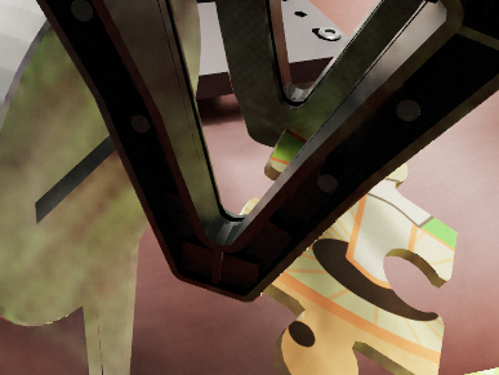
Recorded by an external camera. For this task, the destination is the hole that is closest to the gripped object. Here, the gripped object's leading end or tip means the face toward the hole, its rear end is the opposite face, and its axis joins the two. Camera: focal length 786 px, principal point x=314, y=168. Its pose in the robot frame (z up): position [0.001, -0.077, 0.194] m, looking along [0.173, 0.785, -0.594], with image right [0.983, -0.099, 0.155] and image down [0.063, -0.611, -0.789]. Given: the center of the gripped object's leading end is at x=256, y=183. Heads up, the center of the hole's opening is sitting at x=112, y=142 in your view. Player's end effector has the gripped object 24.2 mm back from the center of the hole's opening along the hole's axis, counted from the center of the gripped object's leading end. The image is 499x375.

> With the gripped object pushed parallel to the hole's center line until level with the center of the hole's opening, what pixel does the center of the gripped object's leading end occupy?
x=134, y=139
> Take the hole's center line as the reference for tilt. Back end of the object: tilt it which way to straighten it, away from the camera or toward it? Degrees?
Toward the camera, 19°
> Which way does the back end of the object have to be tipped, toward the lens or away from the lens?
Toward the lens
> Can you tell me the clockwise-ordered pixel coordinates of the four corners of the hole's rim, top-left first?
x=34, y=203, x=173, y=76, x=172, y=95, x=36, y=224
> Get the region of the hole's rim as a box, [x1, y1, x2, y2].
[34, 76, 173, 224]
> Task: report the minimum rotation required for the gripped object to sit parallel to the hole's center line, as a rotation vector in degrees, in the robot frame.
[-10, -20, -6]
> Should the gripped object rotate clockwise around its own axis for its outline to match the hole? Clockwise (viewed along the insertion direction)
no
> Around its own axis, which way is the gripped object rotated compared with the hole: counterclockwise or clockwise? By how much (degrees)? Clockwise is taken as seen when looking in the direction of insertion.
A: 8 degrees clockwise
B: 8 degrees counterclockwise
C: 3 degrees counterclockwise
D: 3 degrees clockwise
D
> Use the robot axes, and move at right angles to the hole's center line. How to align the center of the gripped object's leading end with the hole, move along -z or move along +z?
+z
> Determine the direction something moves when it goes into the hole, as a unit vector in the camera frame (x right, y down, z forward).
[-0.93, -0.33, 0.19]
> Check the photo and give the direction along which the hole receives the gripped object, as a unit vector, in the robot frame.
[-0.90, 0.44, 0.00]
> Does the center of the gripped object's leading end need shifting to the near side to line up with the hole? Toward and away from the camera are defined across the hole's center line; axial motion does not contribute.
yes
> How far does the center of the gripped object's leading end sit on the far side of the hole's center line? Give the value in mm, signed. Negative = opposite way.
8
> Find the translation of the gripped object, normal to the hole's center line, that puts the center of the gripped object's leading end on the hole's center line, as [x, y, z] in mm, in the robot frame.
[-3.2, -6.6, 3.9]
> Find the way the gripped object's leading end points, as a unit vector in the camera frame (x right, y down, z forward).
[-0.83, -0.55, -0.13]
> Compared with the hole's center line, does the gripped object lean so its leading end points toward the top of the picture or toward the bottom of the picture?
up
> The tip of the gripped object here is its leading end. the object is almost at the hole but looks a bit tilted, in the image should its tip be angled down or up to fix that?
its tip should be angled down.
